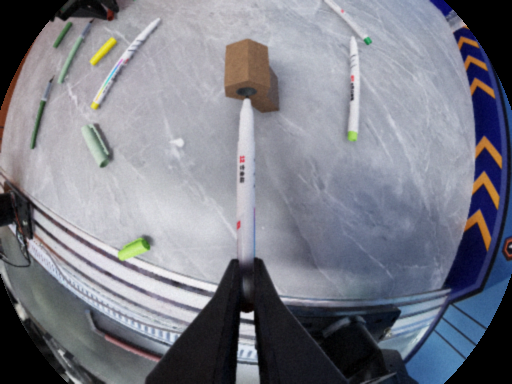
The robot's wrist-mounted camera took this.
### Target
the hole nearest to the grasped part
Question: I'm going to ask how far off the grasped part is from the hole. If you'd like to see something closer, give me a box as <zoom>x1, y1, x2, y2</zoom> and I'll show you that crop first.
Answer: <zoom>190, 50, 290, 150</zoom>
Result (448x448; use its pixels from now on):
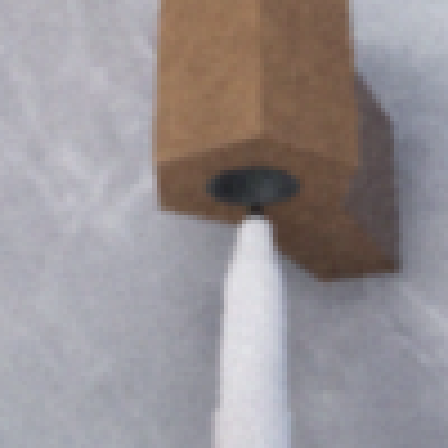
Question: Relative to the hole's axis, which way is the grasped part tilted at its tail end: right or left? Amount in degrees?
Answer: 2° left
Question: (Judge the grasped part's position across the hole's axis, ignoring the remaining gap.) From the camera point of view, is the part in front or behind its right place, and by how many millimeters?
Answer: Behind, 3 mm
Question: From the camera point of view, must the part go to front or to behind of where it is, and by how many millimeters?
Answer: To front, 3 mm
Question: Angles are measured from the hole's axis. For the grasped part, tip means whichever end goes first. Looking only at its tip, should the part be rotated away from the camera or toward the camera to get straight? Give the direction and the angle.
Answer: Toward the camera, 11°
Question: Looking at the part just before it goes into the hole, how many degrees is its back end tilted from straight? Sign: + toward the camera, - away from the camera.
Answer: +11°
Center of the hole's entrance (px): x=253, y=187
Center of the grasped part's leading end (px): x=256, y=203
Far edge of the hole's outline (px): x=253, y=203
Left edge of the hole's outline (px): x=213, y=188
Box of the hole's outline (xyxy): [213, 170, 293, 203]
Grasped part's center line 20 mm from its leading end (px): x=253, y=322
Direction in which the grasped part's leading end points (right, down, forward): [0.00, -1.00, 0.10]
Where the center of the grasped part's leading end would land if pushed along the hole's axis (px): x=256, y=195
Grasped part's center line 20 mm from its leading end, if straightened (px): x=258, y=332
